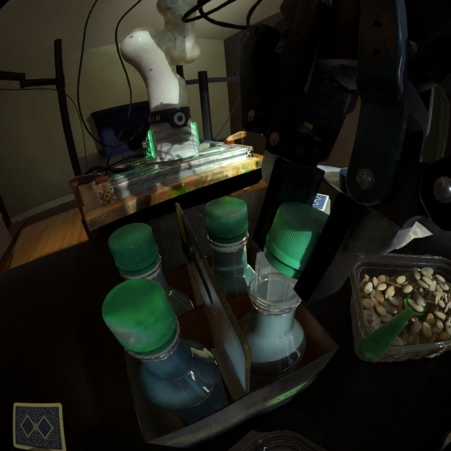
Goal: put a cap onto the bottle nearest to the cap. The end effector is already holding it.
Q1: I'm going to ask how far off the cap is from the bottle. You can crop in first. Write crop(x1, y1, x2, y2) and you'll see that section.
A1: crop(230, 190, 360, 320)
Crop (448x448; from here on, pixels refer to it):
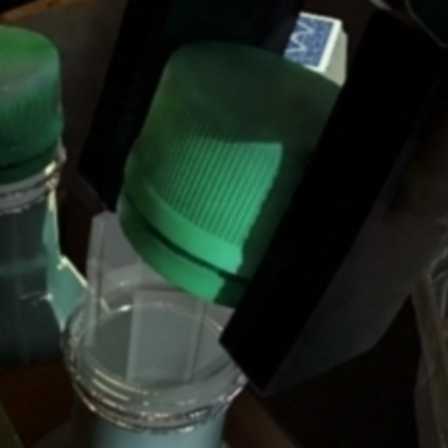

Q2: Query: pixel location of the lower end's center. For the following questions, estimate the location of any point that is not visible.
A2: [219, 237]

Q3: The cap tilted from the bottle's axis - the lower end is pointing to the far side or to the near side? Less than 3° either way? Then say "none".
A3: Near side

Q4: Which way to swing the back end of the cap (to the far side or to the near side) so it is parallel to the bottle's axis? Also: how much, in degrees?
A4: 7° to the near side

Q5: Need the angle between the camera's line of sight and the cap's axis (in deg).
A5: 59

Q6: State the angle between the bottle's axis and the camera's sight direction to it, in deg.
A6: 50

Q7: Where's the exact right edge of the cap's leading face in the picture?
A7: [317, 271]

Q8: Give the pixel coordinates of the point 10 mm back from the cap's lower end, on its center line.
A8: [253, 164]

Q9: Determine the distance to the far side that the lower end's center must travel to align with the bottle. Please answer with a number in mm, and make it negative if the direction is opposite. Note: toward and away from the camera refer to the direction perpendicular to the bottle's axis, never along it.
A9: +2.1

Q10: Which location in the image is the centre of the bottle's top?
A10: [171, 242]

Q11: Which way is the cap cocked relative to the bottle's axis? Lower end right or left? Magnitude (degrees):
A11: 15° left

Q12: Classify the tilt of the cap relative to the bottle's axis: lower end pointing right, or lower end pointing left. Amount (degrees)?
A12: 15° left

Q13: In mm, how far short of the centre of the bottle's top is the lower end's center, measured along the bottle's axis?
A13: 3.5 mm

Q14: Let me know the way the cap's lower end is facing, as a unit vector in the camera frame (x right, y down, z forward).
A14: [-0.21, 0.85, 0.48]

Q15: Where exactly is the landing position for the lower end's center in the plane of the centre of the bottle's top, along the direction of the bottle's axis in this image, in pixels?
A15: [216, 260]

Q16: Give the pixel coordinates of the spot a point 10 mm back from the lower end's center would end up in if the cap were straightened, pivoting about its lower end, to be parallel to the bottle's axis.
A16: [230, 164]

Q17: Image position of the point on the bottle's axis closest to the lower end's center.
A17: [173, 220]

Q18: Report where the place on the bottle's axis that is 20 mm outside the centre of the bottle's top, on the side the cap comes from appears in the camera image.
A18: [184, 95]

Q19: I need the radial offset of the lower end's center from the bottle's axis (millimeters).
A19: 5.9
